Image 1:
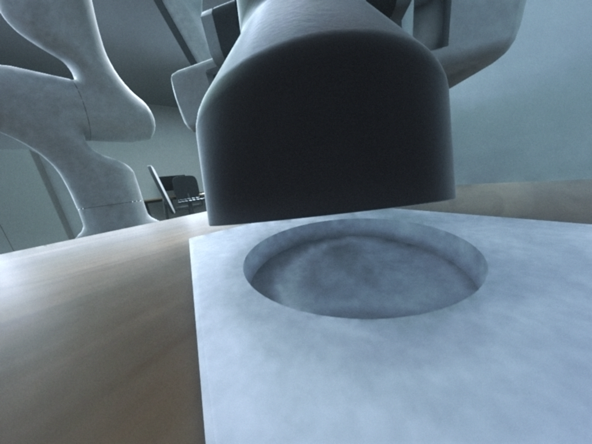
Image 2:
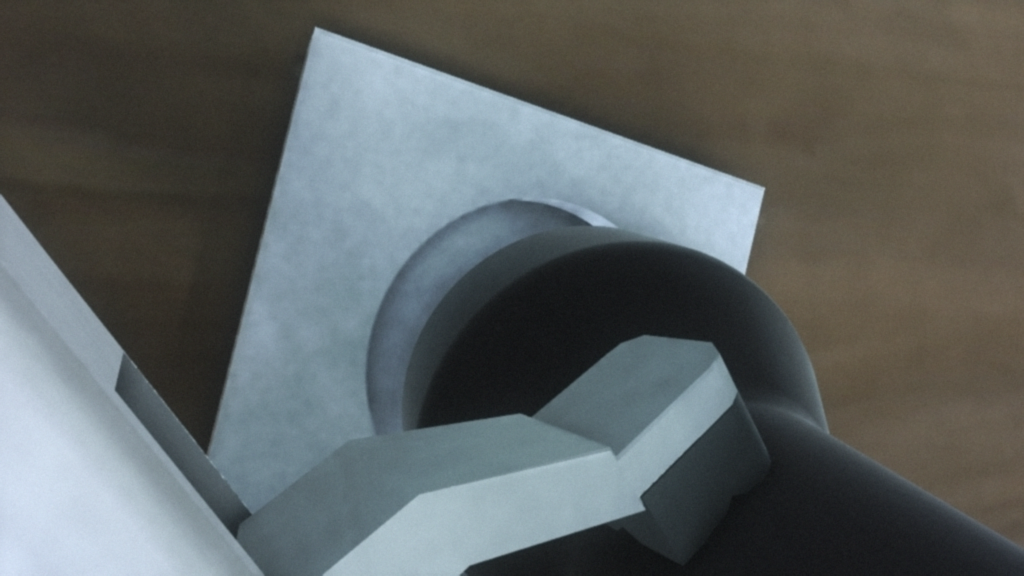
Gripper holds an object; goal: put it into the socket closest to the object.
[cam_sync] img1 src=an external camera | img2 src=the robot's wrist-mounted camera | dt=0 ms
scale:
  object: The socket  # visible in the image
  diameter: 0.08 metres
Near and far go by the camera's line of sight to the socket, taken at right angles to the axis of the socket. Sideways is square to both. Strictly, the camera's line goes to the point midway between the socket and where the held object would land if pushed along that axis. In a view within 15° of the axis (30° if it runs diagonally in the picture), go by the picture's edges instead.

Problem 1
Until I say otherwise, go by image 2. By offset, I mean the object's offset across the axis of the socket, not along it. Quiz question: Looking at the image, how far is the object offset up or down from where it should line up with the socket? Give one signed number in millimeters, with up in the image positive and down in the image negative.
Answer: -3.2 mm
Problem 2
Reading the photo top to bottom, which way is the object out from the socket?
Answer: Toward the bottom
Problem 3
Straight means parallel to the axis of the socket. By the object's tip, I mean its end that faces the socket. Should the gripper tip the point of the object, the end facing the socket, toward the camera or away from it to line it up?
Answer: Toward the camera
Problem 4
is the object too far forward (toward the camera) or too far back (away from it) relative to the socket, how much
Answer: too far back, 7.6 mm
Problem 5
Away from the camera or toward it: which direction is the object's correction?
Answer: Toward the camera.
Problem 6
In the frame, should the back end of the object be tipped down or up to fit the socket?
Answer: up
